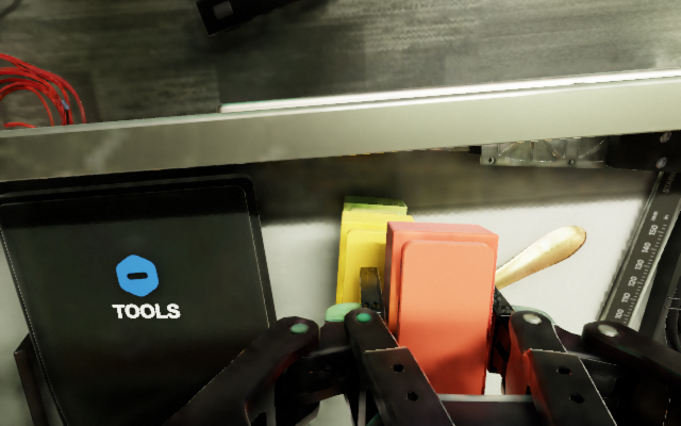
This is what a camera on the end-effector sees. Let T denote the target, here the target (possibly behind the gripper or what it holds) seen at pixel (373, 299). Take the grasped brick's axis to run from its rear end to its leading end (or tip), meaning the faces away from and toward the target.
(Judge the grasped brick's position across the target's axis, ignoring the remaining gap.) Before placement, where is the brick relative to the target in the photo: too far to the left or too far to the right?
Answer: It's too far to the right.
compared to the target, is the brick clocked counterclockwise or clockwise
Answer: counterclockwise
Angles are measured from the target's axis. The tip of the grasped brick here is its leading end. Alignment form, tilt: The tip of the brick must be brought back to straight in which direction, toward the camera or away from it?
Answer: The tip must be brought back 5° toward the camera.
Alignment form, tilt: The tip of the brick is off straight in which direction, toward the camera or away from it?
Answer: The tip is off straight by 5° away from the camera.
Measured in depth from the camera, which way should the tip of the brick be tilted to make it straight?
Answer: Toward the camera
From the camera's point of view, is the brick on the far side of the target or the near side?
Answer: The near side
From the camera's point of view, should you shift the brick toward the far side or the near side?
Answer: The far side
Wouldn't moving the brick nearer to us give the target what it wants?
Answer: No
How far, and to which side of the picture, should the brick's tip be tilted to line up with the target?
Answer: 2° to the right
